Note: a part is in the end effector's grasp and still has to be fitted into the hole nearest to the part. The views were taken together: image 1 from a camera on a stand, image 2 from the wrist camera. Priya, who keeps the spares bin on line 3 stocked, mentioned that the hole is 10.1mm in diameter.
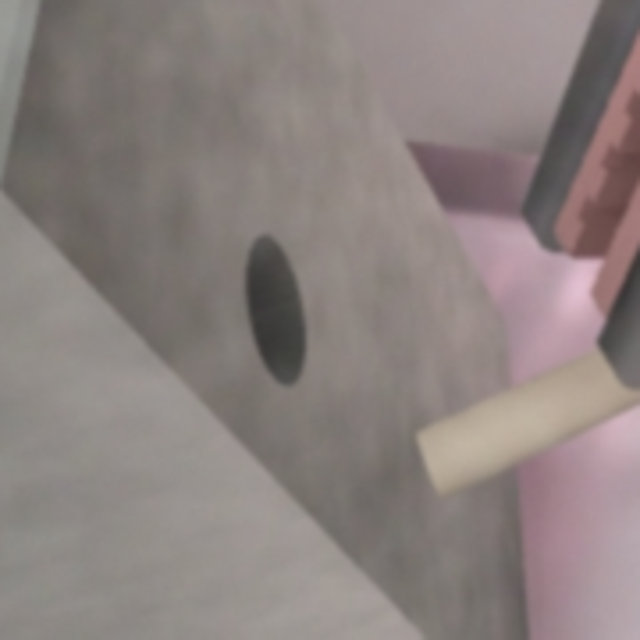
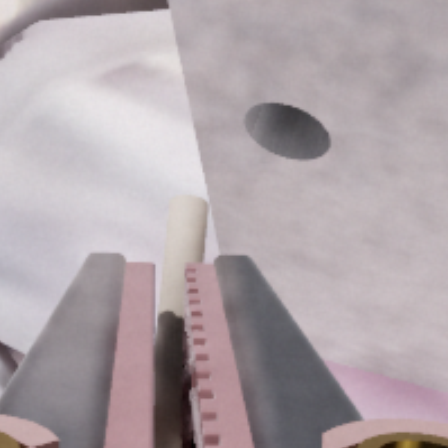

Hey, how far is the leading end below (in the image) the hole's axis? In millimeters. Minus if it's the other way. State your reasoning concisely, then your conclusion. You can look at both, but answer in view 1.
Leading end at (430, 466), hole at (277, 309)
Gap along the axis ≈ 7.5 mm
Pushed straight in, it lands at (314, 498)
Its miss has a component of 193.0 px down in the image
Scale that way ≈ 15.41 px/mm
Offset = 193.0 / 15.41 = 12.5 mm
So: 12.5

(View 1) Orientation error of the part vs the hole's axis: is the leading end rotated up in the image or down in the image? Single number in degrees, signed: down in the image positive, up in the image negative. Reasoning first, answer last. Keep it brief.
Leading end at (430, 466)
10 mm back along its center line: (574, 397)
If it were straight, that would be at (580, 424)
The difference has a component of 26.1 px up in the image
At about 15.07 px/mm, that's 26.1 / 15.07 = 1.7 mm
Its tail end leans asin(1.7 / 10) = 10° that way, so its leading end points down in the image
So: 10

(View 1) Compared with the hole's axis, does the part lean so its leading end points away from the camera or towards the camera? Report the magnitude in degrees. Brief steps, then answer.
If it were straight, the part would be seen about 75° from end-on
It's seen about 85° from end-on
Its tail end leans 85 - 75 = 10° away from the camera, so its leading end points towards the camera
So: Towards, 10°
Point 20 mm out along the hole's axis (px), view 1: (576, 231)
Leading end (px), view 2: (189, 204)
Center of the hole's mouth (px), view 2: (287, 132)
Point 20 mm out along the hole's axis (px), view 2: (229, 288)
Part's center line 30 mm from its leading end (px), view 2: (165, 446)
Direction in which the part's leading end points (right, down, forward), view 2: [0.09, -0.98, 0.20]
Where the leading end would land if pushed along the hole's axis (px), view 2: (209, 151)
